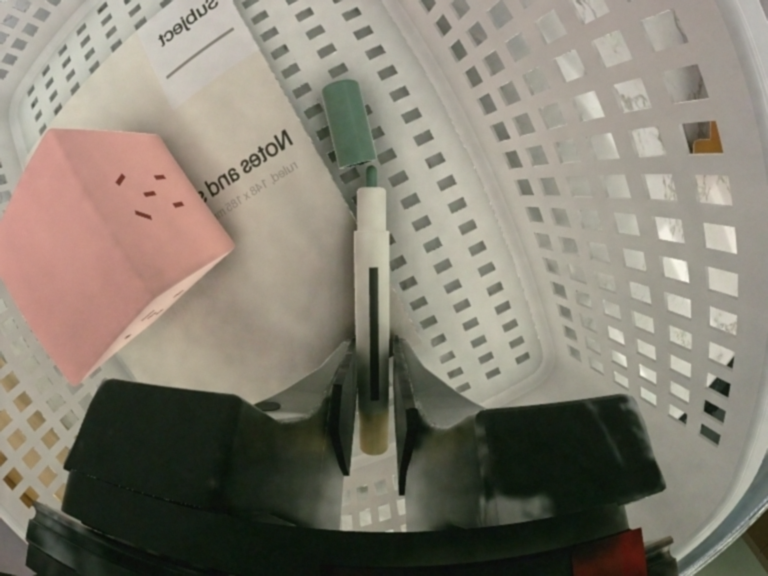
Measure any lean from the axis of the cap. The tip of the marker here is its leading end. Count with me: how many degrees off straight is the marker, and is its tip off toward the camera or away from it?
4.9 degrees, away from the camera.

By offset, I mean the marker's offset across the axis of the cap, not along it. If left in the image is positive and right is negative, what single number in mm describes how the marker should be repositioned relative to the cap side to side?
+4.4 mm

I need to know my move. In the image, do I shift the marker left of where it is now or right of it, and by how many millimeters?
Left of it, 4.4 mm

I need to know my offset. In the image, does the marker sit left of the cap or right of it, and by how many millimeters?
Right of it, 4.4 mm

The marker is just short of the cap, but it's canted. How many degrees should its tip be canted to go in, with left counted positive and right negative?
+13.0°

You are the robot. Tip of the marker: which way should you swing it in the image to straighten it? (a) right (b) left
b

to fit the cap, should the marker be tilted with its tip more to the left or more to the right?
left
